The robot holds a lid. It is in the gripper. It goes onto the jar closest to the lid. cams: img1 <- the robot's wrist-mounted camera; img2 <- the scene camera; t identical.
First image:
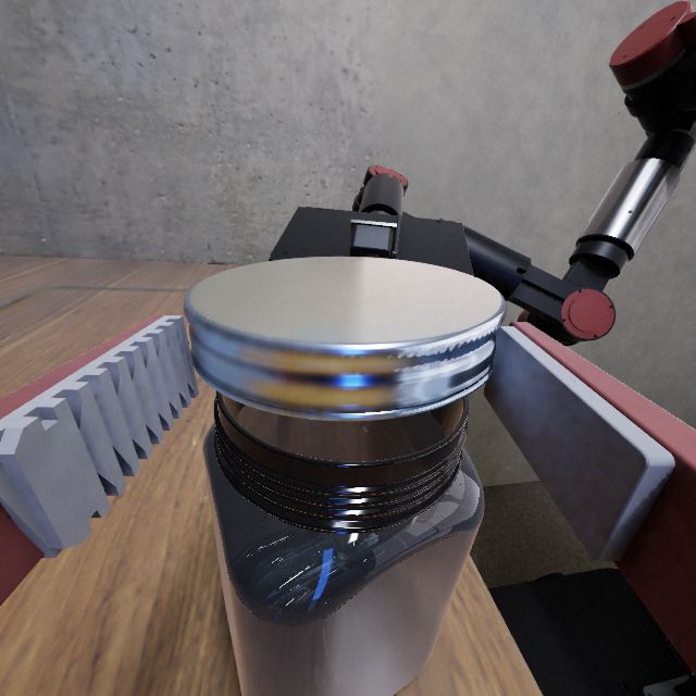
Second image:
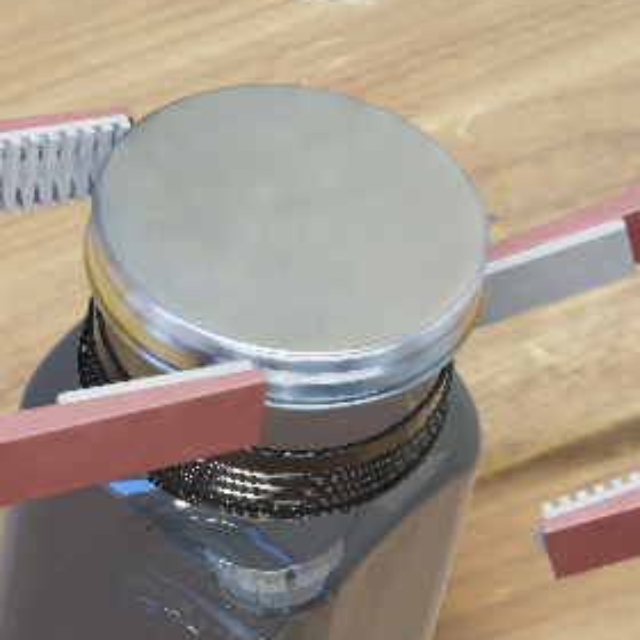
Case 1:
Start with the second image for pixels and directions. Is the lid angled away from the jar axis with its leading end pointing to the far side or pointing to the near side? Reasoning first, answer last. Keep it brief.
If it were straight, the lid would be seen about 43° from end-on
It's seen about 47° from end-on
Its top leans 47 - 43 = 4° to the far side, so its leading end points to the near side
=> near side

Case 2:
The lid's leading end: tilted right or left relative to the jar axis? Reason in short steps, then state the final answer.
Leading end at [281, 269]
10 mm back along its center line: [286, 234]
If it were straight, that would be at [287, 237]
The difference has a component of 1.7 px left
At about 4.86 px/mm, that's 1.7 / 4.86 = 0.3 mm
Its top leans asin(0.3 / 10) = 2° that way, so its leading end points right
=> right
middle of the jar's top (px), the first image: [344, 374]
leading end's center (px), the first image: [345, 335]
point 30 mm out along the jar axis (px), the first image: [352, 281]
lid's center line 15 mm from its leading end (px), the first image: [346, 285]
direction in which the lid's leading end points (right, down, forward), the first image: [-0.01, 0.90, 0.43]
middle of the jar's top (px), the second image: [276, 315]
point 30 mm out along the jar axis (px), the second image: [296, 218]
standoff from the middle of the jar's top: 13.8 mm
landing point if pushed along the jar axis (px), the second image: [271, 313]
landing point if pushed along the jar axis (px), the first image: [342, 375]
